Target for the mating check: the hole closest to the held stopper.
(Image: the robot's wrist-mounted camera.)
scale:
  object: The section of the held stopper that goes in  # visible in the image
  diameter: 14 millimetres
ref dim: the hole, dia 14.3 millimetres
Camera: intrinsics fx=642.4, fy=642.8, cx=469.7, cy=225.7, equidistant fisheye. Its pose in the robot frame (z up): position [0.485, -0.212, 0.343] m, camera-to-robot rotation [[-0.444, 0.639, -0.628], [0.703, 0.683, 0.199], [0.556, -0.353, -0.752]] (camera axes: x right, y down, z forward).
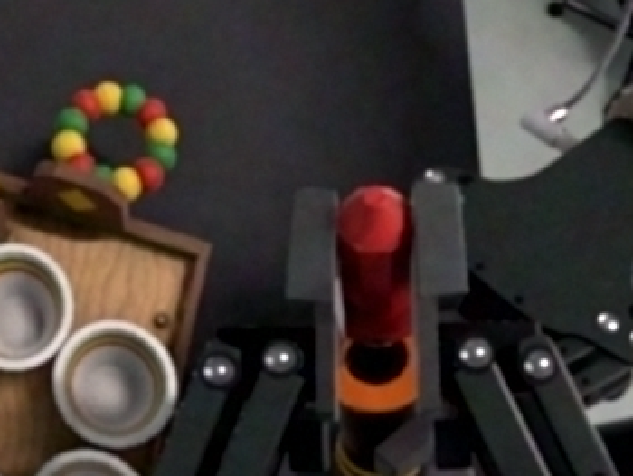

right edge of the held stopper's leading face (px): (407, 321)
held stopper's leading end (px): (377, 322)
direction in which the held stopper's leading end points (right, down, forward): [-0.11, 0.57, 0.81]
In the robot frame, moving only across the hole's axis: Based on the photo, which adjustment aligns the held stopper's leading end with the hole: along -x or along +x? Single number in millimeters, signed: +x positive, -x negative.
3.5
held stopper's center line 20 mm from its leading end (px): (376, 276)
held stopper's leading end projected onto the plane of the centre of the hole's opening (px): (377, 342)
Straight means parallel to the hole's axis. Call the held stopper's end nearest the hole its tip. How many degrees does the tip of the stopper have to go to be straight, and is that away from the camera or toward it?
6.6°, toward the camera
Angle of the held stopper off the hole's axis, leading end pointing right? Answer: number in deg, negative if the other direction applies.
-0.2
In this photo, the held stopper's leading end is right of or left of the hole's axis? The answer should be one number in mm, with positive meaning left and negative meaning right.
-0.8
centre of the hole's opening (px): (374, 355)
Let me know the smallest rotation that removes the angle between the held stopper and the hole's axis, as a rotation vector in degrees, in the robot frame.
[4, -5, -3]
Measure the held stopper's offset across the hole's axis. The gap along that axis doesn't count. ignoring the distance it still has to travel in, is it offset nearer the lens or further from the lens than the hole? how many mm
further from the lens, 3.7 mm
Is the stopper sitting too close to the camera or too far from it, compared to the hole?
Too far
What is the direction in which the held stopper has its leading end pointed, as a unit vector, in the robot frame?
[-0.09, 0.47, -0.88]
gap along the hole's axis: 8.3 mm
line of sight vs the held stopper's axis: 26.3 degrees
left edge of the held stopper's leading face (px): (346, 323)
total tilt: 6.6 degrees
